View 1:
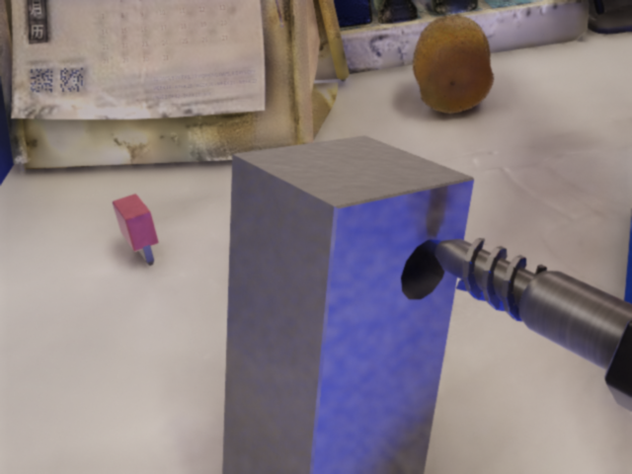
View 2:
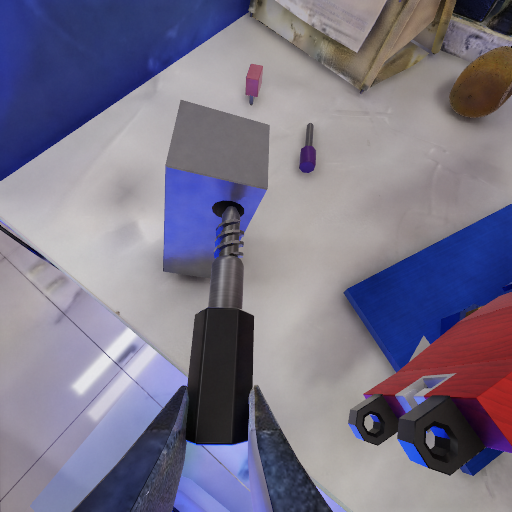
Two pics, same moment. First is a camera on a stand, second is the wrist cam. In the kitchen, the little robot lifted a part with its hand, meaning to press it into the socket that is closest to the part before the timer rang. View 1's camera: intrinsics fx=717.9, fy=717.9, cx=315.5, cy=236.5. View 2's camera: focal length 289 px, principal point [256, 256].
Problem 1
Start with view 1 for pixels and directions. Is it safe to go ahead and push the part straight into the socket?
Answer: Not yet. Move the part 5.9 mm down in the image and 2.9 mm farther from the camera. Then guide it straight in.
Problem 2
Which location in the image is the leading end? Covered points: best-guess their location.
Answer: [440, 248]
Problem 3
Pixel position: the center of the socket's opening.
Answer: [424, 270]
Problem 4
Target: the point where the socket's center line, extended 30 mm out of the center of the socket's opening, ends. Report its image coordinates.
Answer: [531, 327]
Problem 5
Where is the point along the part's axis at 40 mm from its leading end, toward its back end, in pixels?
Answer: [601, 328]
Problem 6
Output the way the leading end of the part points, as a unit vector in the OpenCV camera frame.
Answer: [-0.63, -0.36, 0.69]
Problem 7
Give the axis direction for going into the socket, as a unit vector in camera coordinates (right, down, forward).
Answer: [-0.61, -0.35, 0.71]
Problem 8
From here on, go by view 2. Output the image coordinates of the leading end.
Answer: [231, 208]
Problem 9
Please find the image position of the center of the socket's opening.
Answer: [228, 210]
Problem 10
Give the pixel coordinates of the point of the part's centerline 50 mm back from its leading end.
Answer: [224, 321]
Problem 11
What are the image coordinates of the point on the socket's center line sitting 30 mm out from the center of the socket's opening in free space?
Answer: [222, 269]
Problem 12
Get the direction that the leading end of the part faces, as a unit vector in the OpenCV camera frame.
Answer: [0.02, -0.91, 0.42]
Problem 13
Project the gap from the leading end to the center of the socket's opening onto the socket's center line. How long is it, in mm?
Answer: 3.1 mm
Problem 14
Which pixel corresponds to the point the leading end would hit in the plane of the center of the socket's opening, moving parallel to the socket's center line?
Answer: [232, 202]
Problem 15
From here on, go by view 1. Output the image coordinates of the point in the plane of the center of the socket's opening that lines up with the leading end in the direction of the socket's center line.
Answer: [430, 243]
